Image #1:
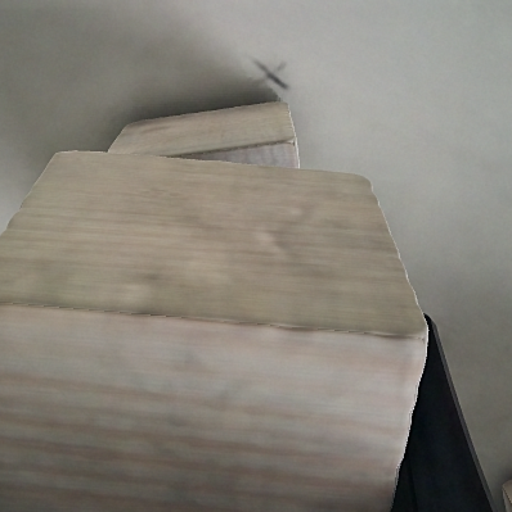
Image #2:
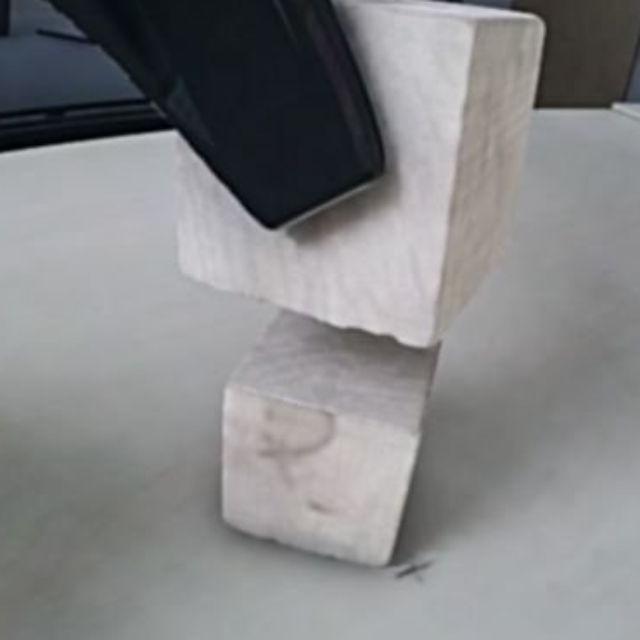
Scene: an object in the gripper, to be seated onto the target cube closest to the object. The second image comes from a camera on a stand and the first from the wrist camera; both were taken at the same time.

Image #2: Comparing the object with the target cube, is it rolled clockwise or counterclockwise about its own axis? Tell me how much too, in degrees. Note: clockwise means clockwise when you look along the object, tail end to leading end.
Clockwise, 13 degrees
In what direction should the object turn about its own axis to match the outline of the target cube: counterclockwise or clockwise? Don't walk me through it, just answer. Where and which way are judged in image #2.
Counterclockwise
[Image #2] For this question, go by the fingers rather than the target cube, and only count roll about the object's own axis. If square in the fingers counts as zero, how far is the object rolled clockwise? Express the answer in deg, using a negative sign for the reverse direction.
+1
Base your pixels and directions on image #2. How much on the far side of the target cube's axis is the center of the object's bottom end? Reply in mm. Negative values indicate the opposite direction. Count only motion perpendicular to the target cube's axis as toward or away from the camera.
+0.2
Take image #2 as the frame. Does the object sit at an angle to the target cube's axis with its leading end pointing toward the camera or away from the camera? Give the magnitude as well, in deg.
Toward, 1 degree
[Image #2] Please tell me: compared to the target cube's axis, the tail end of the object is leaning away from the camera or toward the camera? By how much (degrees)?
Away, 1 degree
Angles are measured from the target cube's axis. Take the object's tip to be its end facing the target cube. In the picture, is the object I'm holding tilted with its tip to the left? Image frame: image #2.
No
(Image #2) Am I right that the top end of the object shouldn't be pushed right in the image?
No
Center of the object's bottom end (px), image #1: (202, 293)
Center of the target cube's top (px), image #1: (209, 247)
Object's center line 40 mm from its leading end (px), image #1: (185, 445)
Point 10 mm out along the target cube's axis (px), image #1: (207, 266)
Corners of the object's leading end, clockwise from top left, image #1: (56, 146), (370, 172), (328, 421), (59, 397)
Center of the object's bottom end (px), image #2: (357, 261)
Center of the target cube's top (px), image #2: (344, 356)
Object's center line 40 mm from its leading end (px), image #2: (375, 52)
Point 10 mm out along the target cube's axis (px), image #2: (350, 314)
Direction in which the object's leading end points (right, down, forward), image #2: [-0.11, 0.89, 0.45]
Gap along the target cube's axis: 21.7 mm
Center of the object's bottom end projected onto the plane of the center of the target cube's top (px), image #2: (343, 355)
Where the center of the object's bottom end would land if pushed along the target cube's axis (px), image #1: (208, 248)
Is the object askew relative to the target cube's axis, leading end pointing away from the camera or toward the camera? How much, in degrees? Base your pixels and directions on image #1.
Toward, 5 degrees
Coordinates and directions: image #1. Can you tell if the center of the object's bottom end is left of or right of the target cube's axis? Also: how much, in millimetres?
Left, 0.1 mm
